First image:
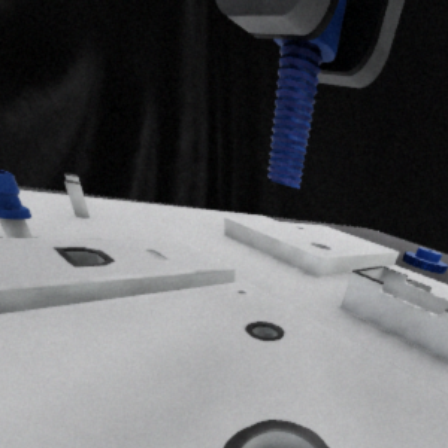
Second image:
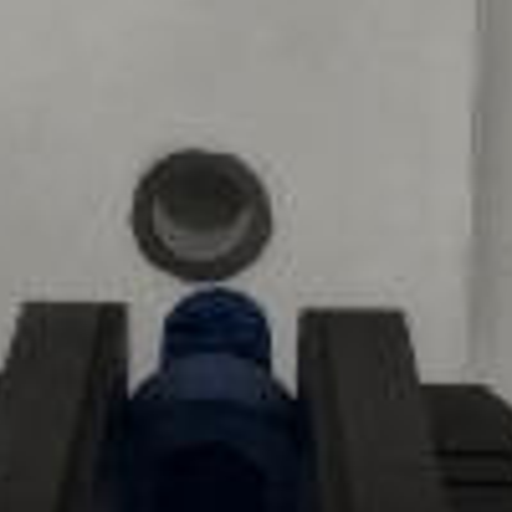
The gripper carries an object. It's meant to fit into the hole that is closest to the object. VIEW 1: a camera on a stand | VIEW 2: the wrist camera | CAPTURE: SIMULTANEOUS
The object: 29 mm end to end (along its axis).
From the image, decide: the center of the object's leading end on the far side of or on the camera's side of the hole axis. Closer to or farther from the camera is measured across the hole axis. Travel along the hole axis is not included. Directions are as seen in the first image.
Far side
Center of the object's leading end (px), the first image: (283, 184)
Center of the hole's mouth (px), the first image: (265, 330)
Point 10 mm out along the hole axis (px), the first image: (269, 302)
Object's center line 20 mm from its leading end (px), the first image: (302, 49)
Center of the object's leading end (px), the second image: (216, 336)
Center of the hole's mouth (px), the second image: (201, 217)
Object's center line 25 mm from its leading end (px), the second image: (209, 472)
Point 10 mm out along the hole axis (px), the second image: (198, 249)
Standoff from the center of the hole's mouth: 39 mm
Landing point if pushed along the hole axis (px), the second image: (224, 197)
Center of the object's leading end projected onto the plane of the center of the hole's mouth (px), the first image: (265, 326)
